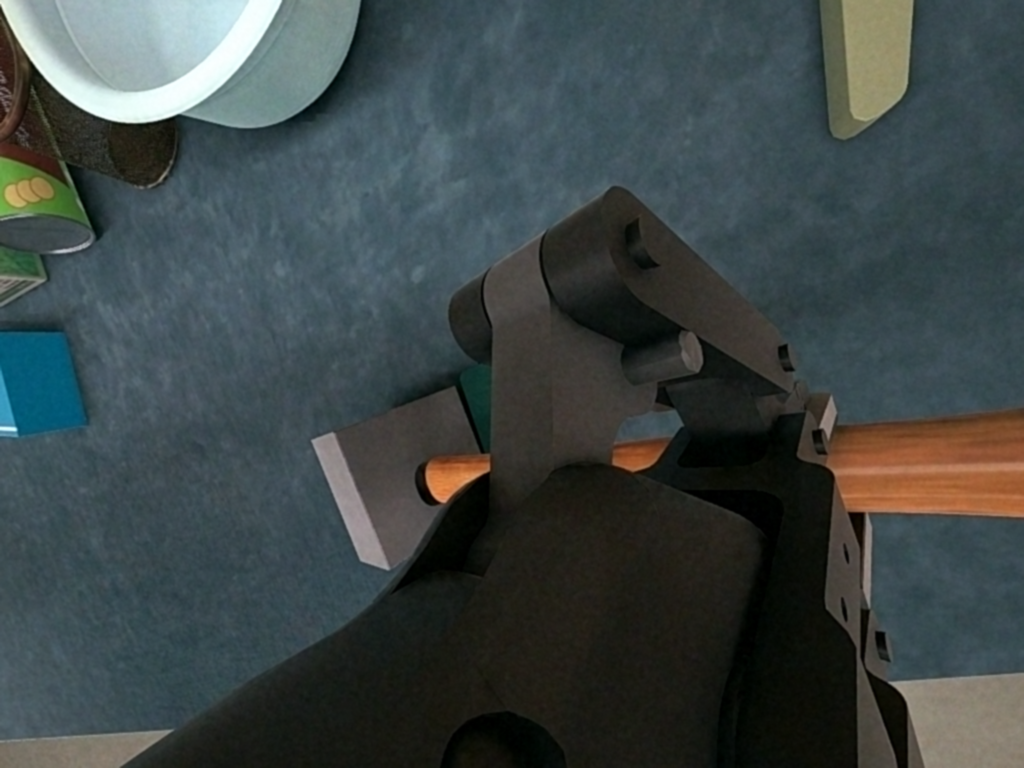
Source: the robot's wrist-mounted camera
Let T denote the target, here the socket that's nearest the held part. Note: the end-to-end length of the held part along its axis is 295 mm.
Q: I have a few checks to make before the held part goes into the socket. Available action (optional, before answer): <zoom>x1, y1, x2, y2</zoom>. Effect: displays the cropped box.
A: <zoom>380, 420, 480, 520</zoom>
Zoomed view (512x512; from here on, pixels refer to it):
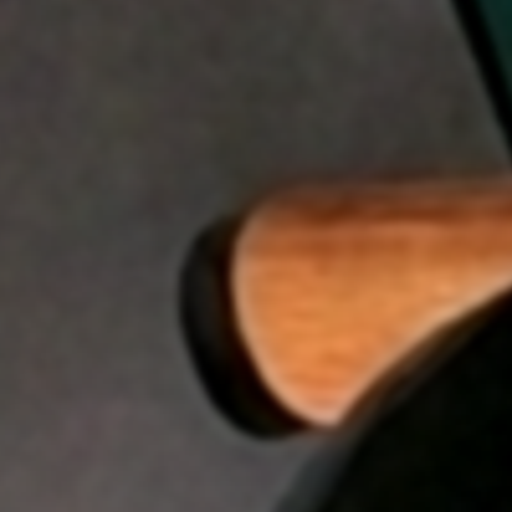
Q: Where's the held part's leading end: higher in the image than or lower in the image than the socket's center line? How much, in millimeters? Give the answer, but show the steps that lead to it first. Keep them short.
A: Leading end at [307, 304], socket at [260, 324]
Gap along the axis ≈ 15.5 mm
Pushed straight in, it lands at [243, 307]
Its miss has a component of 17.9 px up in the image
Scale that way ≈ 8.08 px/mm
Offset = 17.9 / 8.08 = 2.2 mm
=> 2.2 mm higher
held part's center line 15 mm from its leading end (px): [376, 301]
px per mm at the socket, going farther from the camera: 7.0
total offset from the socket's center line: 3.3 mm
